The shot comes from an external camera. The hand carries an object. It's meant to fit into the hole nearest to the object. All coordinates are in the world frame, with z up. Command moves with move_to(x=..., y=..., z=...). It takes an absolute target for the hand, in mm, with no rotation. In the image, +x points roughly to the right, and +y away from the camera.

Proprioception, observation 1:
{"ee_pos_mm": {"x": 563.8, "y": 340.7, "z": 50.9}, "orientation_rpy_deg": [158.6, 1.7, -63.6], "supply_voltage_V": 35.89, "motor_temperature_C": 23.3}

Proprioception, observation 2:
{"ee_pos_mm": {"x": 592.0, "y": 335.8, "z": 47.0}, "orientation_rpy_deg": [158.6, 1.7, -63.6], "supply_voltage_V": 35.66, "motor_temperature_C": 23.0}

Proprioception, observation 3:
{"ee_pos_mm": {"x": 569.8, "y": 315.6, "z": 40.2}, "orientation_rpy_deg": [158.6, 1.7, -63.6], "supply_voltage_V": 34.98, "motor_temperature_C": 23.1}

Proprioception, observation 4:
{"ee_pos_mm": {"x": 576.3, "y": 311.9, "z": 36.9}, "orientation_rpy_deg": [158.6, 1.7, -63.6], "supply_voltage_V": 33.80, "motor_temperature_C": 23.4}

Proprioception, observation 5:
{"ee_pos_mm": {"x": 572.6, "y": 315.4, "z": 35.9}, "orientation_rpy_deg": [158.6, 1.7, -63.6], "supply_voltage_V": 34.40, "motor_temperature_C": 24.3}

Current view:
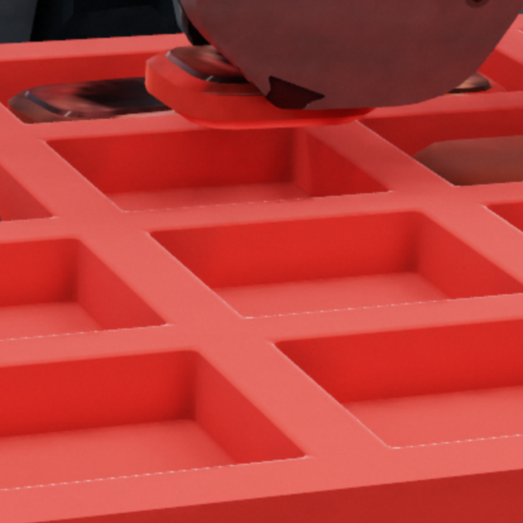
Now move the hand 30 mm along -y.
move_to(x=572.6, y=285.4, z=35.9)
